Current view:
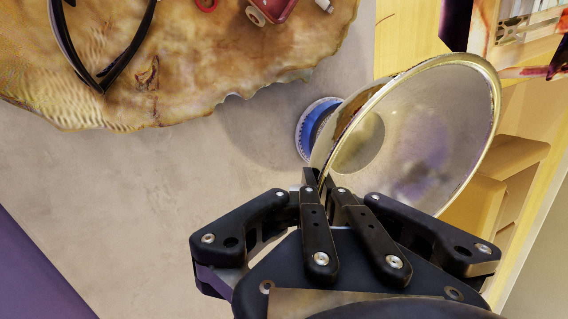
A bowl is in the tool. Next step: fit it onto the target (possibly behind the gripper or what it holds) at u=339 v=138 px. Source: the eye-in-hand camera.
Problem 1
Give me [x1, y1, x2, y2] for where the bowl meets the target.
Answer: [250, 60, 420, 230]
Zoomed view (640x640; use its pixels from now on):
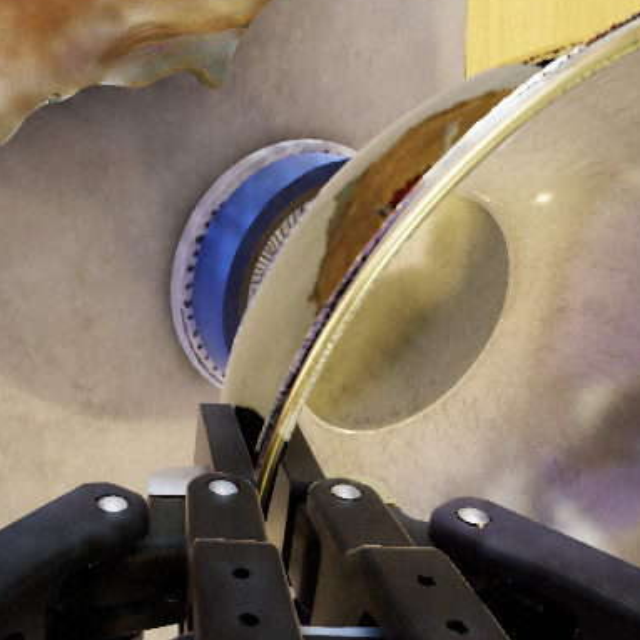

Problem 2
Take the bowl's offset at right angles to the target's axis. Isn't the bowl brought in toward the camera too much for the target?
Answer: Yes

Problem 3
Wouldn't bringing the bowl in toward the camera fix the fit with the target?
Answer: No

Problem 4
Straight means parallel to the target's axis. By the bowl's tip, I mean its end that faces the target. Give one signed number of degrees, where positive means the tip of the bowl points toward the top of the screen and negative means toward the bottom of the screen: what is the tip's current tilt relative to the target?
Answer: 7.4

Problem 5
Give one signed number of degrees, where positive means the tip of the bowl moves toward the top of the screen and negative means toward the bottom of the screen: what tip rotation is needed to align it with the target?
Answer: -7.4

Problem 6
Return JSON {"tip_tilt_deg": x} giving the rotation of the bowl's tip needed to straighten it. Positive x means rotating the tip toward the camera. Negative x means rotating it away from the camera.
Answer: {"tip_tilt_deg": -3.1}

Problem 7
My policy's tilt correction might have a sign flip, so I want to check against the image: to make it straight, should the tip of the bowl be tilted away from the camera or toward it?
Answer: The tip should be tilted away from the camera.

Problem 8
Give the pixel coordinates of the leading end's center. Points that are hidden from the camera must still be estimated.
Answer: (401, 318)

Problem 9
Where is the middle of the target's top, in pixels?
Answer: (339, 295)

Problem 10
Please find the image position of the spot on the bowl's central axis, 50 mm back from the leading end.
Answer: (526, 396)

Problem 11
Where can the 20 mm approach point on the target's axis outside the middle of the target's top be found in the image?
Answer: (375, 310)

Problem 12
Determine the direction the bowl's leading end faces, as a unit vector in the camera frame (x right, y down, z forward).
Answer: [-0.36, -0.46, 0.81]

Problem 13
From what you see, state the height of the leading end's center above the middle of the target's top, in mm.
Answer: 37.4 mm

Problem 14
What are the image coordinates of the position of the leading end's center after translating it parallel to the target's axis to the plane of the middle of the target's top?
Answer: (330, 290)

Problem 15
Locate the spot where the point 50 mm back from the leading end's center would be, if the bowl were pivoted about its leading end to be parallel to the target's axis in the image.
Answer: (533, 372)
